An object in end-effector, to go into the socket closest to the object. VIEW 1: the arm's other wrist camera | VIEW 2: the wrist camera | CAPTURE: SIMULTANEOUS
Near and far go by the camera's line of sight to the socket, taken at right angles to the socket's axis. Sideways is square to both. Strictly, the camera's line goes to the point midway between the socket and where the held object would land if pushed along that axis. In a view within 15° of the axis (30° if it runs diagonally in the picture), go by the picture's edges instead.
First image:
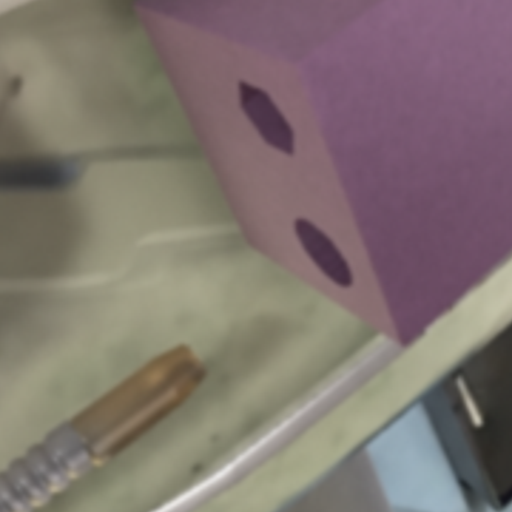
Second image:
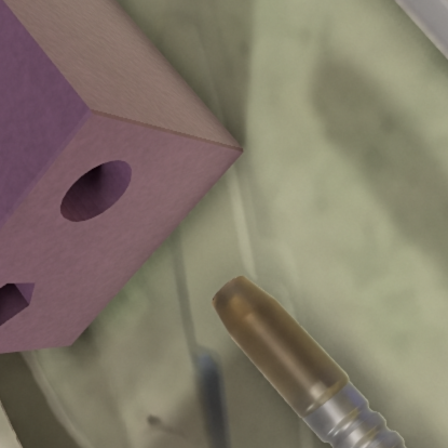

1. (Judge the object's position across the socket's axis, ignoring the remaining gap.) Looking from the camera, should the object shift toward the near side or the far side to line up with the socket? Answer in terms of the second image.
Near side
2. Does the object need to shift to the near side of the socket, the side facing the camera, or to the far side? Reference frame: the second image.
near
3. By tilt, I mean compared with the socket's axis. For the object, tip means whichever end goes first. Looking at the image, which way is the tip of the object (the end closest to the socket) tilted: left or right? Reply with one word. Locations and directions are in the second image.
left
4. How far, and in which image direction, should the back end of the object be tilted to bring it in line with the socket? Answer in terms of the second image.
3.5° to the left
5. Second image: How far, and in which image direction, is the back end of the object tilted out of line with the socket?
3.5° to the right
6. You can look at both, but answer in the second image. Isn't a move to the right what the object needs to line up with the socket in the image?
No
